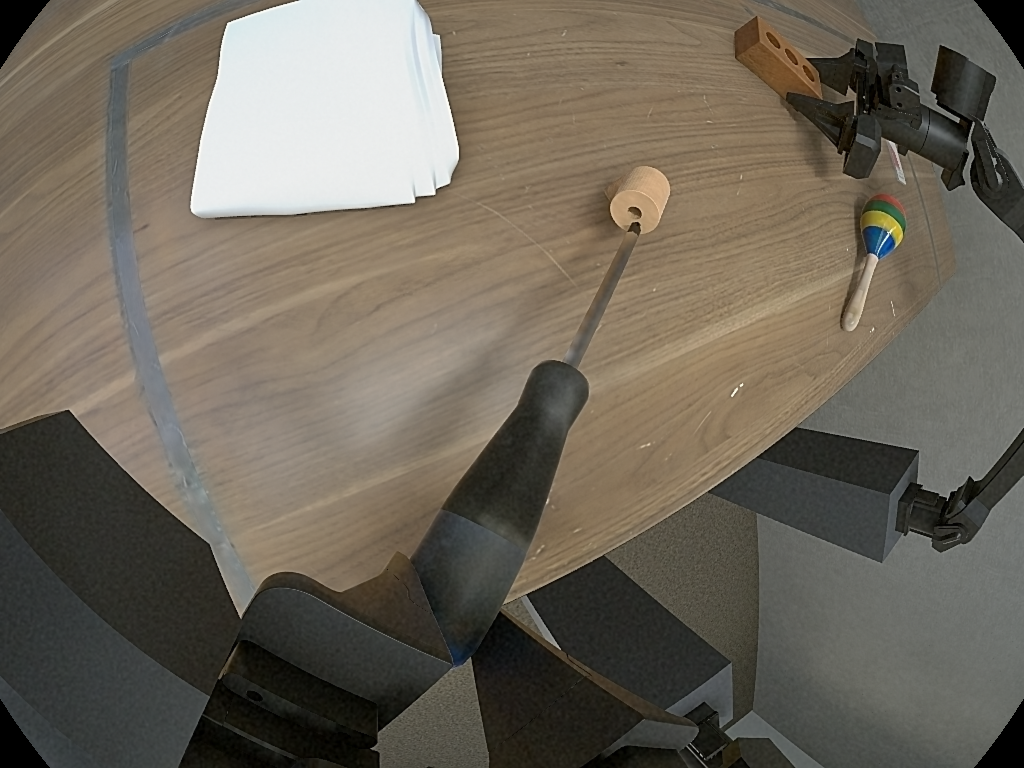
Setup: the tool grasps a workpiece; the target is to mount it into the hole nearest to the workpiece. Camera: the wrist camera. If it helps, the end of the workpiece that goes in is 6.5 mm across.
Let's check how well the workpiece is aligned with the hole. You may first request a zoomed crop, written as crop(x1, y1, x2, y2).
crop(590, 160, 690, 260)
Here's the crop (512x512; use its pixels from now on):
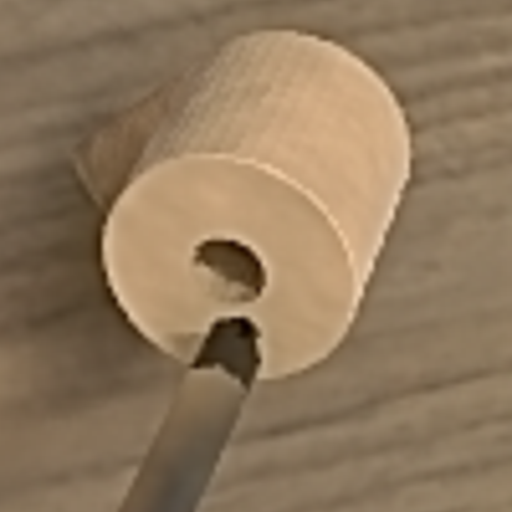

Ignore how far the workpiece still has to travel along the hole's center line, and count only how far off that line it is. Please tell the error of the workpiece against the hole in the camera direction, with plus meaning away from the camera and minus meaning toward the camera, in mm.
+5 mm

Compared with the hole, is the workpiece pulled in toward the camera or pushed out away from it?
Pushed out

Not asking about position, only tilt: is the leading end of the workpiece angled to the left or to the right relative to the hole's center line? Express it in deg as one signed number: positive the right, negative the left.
-0.1

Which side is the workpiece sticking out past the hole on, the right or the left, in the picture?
right

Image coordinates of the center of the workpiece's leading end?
[245, 324]

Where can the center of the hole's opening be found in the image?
[227, 271]

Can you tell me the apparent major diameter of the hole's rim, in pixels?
78 px

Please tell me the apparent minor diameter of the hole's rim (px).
62 px

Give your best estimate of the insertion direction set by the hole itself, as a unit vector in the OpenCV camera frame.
[0.45, -0.77, 0.46]

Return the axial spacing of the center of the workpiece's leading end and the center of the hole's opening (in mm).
1 mm

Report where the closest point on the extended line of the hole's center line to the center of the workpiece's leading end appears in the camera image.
[225, 275]

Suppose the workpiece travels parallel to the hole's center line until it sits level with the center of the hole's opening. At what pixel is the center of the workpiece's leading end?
[247, 320]

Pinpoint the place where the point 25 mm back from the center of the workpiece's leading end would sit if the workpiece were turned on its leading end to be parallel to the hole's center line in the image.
[184, 454]
